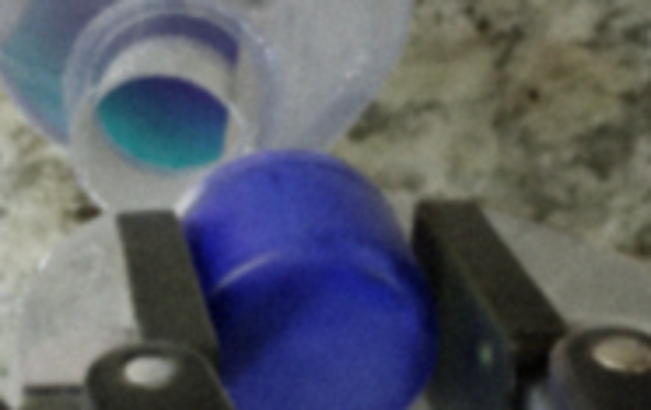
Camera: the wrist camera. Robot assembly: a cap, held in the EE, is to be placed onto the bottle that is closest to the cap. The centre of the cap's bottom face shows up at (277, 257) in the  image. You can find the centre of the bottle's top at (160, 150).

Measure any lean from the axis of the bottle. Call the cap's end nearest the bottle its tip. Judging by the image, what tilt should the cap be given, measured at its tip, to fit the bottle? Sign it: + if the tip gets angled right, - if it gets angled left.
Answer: 12°
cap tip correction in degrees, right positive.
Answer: 12
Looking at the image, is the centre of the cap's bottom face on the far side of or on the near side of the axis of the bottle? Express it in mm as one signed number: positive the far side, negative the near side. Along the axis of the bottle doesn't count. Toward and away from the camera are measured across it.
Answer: 5.7
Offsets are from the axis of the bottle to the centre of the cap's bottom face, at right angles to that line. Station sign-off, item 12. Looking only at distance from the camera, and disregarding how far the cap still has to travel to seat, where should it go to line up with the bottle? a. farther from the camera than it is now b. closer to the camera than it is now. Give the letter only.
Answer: b
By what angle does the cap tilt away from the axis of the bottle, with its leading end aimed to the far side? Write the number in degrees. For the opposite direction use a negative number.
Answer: 0
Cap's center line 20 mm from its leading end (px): (307, 344)
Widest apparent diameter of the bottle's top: 188 px
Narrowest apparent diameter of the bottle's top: 168 px
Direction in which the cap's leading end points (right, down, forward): [-0.02, -0.47, 0.88]
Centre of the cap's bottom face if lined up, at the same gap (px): (148, 197)
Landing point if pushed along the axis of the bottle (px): (280, 206)
